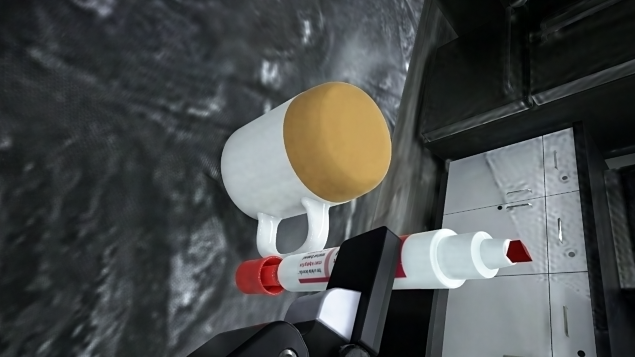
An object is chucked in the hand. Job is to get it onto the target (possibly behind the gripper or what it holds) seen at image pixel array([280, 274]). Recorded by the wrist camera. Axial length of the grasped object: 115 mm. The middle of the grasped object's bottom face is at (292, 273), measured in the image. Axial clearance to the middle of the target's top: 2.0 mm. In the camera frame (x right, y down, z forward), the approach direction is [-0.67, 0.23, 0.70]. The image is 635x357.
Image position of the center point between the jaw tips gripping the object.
(395, 259)

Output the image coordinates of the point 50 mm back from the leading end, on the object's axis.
(357, 266)

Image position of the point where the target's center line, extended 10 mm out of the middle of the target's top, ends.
(293, 273)

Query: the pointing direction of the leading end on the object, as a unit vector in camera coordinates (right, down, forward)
[-0.54, 0.25, 0.80]

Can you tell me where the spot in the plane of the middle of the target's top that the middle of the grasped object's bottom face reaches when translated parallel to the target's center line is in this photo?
(289, 273)

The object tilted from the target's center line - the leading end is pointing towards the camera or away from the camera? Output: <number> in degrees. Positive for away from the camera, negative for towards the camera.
+9

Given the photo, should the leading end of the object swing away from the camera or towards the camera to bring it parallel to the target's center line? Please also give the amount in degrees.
towards, 9°

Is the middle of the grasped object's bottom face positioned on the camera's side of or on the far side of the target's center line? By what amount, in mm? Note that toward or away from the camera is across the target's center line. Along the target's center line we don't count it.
far side, 6 mm

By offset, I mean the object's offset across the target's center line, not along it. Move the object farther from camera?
No
